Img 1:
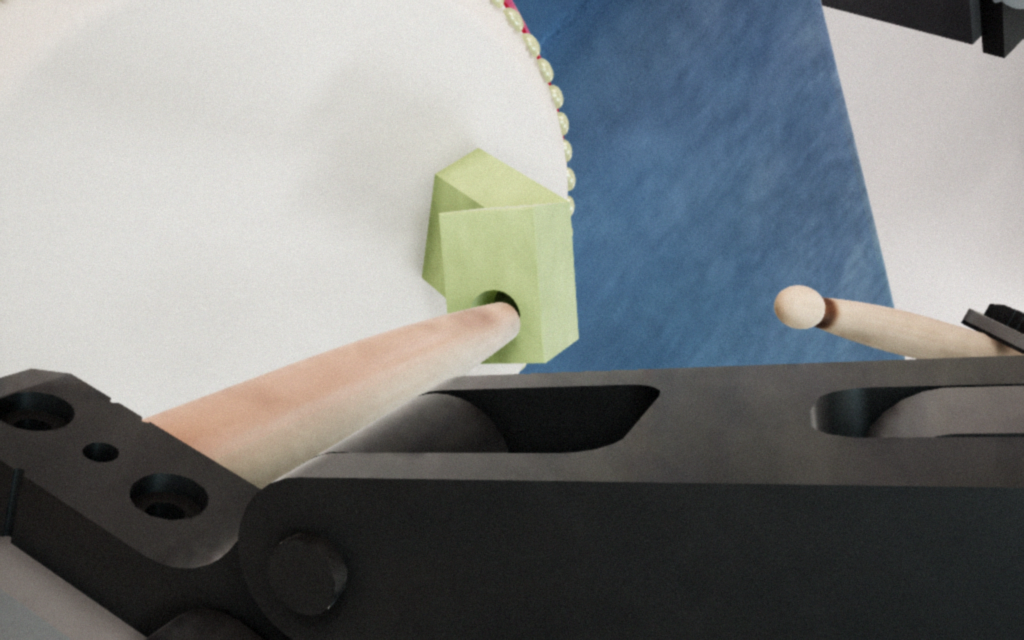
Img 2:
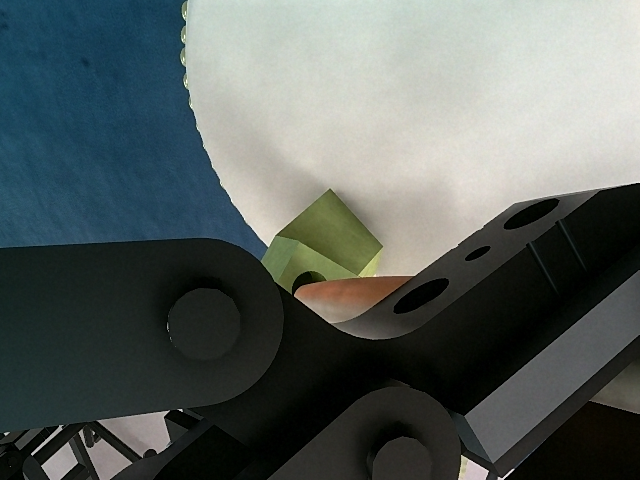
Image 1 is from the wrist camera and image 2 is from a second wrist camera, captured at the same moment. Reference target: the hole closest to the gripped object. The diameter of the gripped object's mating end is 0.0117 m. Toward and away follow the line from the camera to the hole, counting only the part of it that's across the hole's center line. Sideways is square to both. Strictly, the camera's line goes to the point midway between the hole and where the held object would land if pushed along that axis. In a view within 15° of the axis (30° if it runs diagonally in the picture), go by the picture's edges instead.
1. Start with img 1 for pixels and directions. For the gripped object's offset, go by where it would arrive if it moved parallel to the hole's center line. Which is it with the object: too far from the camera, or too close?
Too close to the camera, 2.7 mm.

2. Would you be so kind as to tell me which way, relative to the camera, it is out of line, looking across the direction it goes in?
Toward the camera

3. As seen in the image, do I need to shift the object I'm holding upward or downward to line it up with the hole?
upward

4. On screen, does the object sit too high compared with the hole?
No

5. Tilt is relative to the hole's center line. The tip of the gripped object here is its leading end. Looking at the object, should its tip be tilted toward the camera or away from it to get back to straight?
away

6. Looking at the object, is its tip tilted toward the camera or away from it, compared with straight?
toward
